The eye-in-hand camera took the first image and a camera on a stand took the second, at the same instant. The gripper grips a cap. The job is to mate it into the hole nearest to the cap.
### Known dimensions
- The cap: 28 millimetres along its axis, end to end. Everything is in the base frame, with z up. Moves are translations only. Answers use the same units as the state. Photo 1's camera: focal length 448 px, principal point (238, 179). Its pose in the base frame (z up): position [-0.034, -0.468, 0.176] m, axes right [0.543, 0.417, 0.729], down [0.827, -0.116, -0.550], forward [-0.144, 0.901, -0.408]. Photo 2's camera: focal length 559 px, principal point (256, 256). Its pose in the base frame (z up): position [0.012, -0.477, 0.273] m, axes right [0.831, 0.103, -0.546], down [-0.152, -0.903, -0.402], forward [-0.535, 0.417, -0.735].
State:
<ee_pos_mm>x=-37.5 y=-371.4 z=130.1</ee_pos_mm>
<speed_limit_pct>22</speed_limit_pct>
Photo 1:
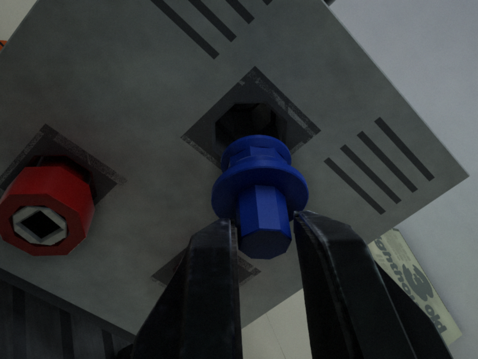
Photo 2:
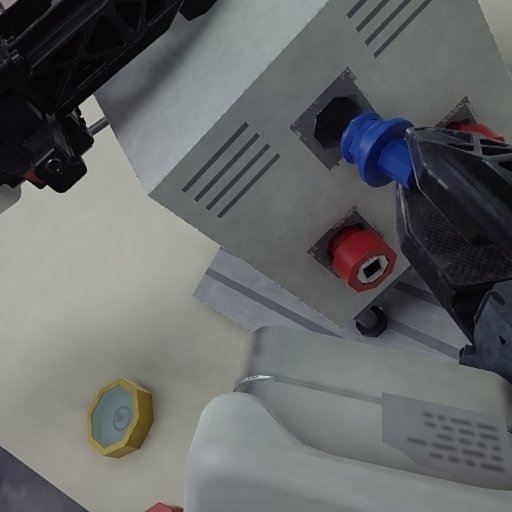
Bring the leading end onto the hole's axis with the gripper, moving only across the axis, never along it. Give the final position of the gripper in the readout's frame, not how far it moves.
x=-38.0 y=-371.8 z=129.7
